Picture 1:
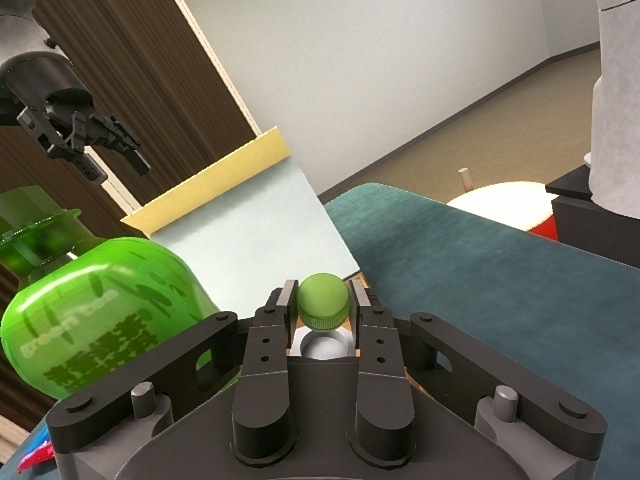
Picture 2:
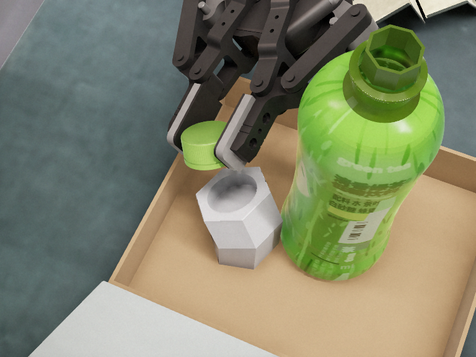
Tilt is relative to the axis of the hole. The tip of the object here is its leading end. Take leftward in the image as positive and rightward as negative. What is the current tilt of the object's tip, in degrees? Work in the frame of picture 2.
14°
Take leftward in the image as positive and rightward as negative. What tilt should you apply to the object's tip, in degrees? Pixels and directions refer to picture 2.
-14°
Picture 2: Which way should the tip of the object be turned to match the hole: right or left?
Right
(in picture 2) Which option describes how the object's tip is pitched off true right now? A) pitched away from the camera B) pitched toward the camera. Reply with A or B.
B
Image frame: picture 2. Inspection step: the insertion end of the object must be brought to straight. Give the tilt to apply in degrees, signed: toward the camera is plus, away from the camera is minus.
-10°
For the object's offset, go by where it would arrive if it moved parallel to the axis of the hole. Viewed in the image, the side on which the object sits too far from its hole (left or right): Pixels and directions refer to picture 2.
Left
